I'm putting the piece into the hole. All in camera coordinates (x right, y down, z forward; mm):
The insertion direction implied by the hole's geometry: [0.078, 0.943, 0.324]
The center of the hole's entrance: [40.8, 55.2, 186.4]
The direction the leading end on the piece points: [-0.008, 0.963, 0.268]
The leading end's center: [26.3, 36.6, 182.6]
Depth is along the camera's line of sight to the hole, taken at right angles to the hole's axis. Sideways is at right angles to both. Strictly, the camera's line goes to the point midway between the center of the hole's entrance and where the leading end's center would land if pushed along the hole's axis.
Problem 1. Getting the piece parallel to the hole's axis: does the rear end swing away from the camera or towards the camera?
Towards
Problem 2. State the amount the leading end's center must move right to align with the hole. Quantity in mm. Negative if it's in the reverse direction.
13.2
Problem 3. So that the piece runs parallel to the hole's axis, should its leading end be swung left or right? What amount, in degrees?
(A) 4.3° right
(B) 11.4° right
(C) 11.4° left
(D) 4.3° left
A
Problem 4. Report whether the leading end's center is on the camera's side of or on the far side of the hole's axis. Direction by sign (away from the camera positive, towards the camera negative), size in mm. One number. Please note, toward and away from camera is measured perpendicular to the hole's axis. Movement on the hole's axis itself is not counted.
0.4
